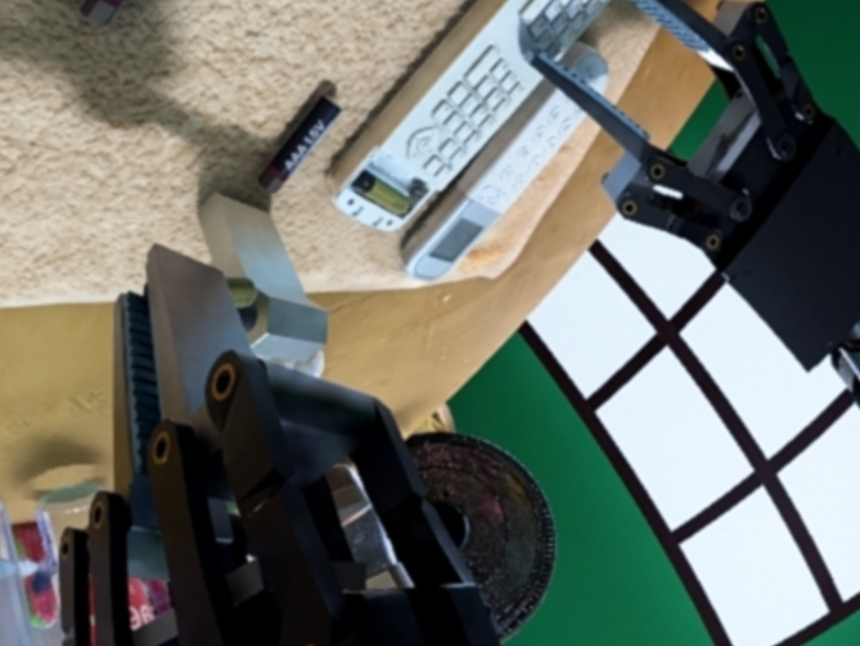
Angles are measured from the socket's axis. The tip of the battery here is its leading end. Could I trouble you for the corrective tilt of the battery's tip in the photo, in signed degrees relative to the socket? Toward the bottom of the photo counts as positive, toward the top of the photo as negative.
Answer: +10°
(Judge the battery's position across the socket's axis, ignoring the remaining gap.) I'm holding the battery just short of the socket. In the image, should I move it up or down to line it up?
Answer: down
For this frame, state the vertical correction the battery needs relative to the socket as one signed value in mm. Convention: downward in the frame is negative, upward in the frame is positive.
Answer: -8.4 mm
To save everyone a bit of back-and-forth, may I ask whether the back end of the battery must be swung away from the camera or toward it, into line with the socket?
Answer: Away
